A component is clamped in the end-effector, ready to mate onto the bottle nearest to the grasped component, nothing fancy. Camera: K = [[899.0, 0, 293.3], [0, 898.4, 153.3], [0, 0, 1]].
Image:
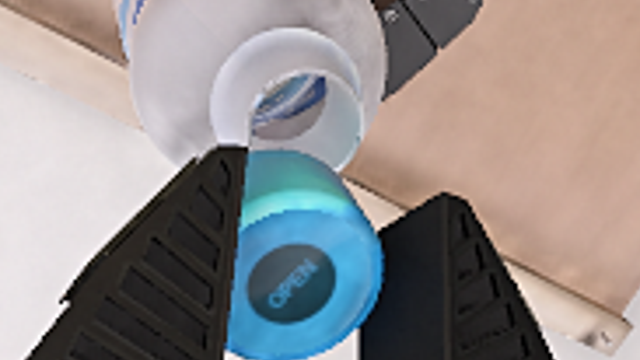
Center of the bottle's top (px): (305, 126)
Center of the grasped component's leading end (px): (267, 232)
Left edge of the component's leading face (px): (174, 242)
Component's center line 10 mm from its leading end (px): (281, 261)
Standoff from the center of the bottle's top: 30.2 mm
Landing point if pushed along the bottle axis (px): (237, 171)
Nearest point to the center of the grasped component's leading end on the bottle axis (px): (346, 180)

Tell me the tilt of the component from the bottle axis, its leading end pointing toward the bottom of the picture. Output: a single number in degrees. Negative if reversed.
-4

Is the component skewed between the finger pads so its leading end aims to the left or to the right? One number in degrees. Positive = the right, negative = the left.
-1

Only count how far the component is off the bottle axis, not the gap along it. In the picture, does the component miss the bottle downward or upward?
It misses downward in the picture.

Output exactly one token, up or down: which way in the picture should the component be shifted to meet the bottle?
up

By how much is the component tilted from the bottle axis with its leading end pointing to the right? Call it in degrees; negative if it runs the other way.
-1
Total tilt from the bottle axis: 4°
